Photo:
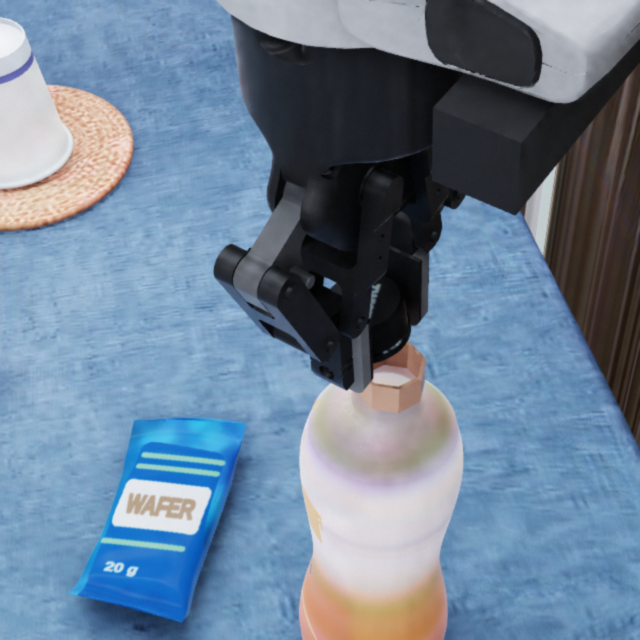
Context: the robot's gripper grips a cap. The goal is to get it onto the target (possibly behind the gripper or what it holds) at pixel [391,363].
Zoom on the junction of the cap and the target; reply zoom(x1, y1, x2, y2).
zoom(290, 240, 470, 420)
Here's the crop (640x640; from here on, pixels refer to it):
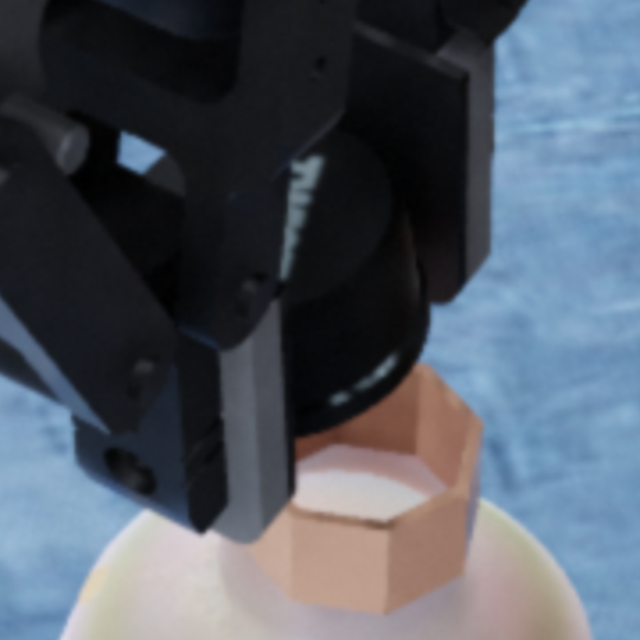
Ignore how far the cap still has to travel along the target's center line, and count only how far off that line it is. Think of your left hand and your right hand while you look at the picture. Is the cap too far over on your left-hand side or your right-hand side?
It's too far over on the left-hand side.
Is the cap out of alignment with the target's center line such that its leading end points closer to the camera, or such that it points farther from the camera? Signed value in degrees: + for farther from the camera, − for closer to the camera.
-1
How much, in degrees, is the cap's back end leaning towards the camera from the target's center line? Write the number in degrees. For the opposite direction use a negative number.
-1
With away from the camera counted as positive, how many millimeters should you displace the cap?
3 mm
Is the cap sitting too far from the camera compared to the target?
No
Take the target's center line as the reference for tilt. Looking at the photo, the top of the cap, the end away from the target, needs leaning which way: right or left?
right
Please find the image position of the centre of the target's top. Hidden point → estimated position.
(360, 439)
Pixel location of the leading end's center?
(278, 330)
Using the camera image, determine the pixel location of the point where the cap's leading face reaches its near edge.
(274, 442)
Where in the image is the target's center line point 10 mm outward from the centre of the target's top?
(362, 376)
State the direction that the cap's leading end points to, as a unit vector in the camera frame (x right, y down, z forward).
[0.19, 0.71, 0.68]
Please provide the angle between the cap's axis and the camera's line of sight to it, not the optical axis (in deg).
46
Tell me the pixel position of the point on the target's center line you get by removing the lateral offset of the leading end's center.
(364, 314)
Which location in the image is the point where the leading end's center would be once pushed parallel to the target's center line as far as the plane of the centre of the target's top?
(276, 454)
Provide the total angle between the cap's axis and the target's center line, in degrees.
10
